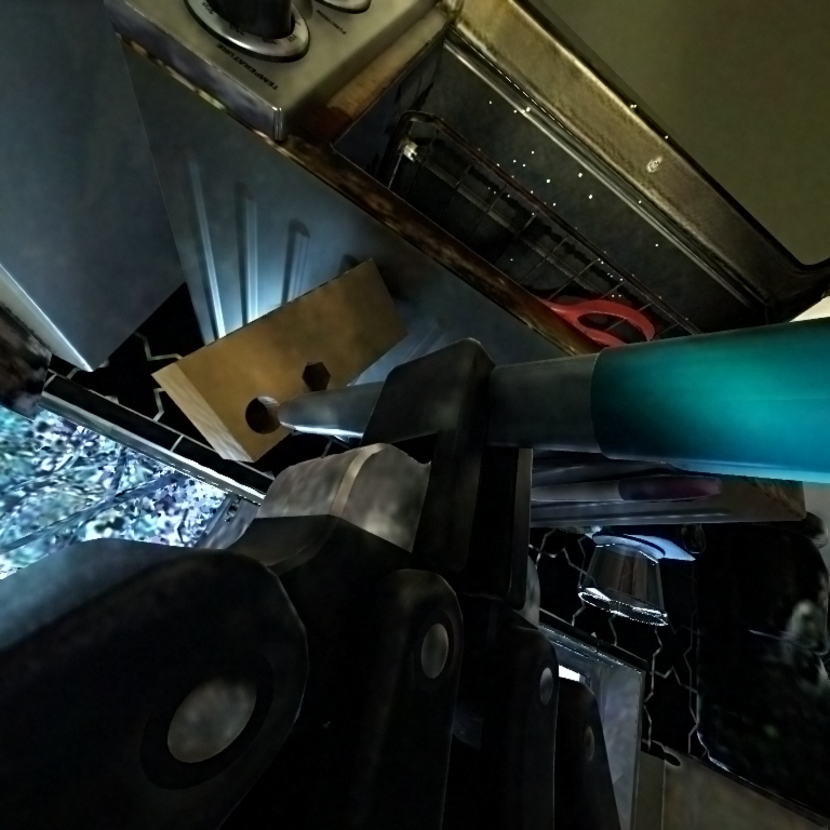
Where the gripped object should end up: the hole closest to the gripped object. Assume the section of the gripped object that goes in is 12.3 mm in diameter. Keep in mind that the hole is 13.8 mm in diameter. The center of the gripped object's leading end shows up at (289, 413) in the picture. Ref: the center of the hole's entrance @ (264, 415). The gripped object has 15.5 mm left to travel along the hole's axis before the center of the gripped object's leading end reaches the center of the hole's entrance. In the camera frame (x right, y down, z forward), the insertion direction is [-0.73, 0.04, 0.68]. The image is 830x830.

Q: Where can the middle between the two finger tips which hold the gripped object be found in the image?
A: (461, 389)

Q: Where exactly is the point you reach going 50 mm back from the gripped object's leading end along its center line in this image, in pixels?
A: (386, 410)

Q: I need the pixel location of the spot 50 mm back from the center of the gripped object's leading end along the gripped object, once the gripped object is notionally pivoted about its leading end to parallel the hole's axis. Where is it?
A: (391, 404)

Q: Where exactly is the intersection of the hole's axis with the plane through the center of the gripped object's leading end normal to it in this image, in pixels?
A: (285, 413)

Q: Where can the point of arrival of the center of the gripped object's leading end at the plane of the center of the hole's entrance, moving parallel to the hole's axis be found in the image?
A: (269, 415)

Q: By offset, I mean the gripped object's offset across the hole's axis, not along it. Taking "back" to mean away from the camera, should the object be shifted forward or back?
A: forward

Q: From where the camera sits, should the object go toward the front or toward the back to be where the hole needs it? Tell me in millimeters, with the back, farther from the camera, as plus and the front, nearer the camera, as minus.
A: -1.6 mm

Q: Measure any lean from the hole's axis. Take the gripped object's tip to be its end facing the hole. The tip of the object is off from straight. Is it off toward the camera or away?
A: away

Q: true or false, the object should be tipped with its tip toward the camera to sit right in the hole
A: true

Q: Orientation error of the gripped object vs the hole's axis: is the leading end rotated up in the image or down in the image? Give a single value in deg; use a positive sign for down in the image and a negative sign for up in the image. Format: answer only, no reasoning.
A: -1
